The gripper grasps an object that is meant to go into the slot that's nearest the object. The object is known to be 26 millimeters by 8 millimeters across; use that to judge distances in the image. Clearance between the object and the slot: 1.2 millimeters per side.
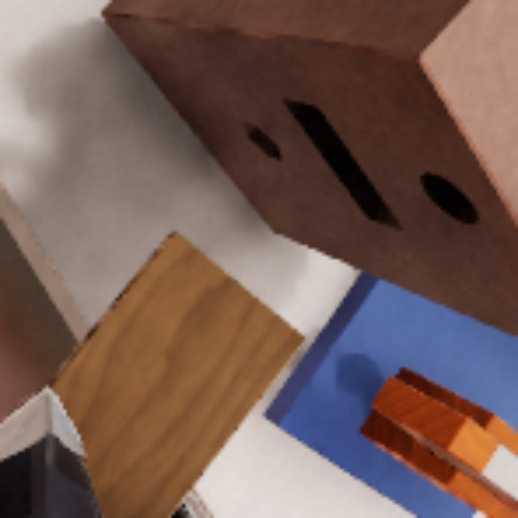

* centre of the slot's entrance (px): (344, 166)
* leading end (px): (237, 285)
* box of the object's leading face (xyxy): [168, 228, 308, 338]
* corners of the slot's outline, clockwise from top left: (280, 97), (318, 106), (405, 232), (367, 218)
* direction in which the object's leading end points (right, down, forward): [0.59, -0.75, 0.29]
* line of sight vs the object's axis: 81 degrees
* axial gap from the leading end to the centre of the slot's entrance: 25.7 mm
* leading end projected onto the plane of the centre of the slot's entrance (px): (344, 168)

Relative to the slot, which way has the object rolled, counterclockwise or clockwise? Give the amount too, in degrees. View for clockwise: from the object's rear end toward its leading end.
27 degrees counterclockwise

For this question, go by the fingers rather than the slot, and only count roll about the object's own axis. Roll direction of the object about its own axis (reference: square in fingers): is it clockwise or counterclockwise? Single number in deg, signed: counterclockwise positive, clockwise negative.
+27

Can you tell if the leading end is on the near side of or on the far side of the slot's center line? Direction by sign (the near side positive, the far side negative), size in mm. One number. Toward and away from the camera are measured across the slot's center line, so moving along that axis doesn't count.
-0.5

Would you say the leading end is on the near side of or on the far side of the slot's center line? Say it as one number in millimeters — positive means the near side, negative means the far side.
-0.5

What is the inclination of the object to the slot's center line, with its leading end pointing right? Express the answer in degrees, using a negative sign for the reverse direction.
-4

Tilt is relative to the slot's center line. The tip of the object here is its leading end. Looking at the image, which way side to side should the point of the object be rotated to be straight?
Right
